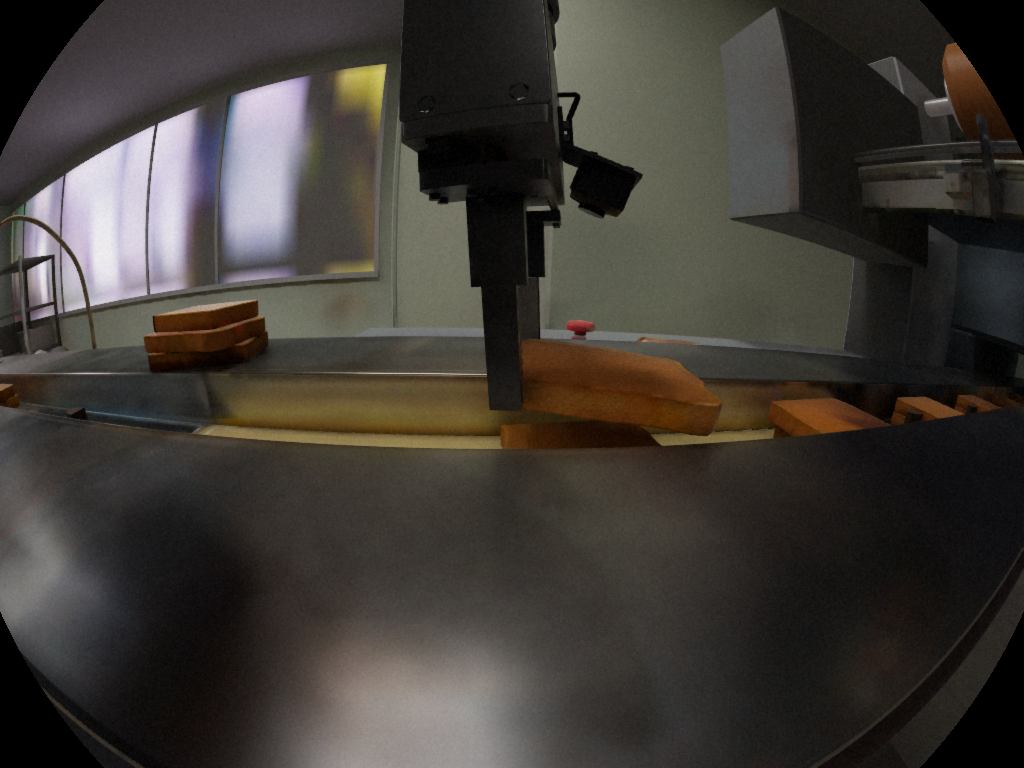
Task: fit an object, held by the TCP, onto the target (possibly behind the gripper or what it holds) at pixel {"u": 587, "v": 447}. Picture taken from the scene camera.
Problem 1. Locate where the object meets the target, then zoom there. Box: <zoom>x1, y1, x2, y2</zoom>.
<zoom>410, 260, 730, 580</zoom>
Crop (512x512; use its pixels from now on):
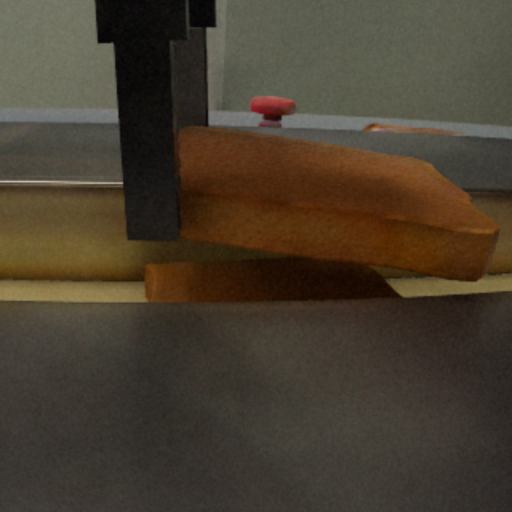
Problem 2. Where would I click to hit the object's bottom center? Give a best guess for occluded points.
(310, 211)
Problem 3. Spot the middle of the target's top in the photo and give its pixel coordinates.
(284, 299)
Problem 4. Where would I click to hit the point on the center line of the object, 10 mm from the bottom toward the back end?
(315, 178)
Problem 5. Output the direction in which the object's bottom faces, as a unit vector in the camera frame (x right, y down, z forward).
[-0.09, 0.94, 0.32]
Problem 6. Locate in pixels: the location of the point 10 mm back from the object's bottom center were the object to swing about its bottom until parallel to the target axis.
(313, 178)
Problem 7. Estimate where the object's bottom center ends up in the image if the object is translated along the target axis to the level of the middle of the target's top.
(299, 299)
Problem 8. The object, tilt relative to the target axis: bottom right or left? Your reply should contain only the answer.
Left
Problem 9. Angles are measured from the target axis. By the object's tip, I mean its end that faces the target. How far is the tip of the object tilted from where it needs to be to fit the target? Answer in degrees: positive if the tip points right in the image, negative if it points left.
-4°
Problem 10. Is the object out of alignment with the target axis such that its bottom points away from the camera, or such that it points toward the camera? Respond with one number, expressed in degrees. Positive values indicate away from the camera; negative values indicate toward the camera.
0
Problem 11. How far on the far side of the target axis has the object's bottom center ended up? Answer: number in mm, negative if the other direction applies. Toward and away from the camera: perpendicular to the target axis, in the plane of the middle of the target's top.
1.3
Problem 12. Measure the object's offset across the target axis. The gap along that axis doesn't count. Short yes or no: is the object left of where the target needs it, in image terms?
No
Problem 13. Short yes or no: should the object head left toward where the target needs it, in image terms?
Yes
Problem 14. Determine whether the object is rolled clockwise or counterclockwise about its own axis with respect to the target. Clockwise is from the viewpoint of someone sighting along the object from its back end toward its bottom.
Clockwise
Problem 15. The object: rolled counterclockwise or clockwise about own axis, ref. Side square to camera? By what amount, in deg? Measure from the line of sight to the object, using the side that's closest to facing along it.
Counterclockwise, 4°
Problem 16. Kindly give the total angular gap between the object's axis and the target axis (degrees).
4°
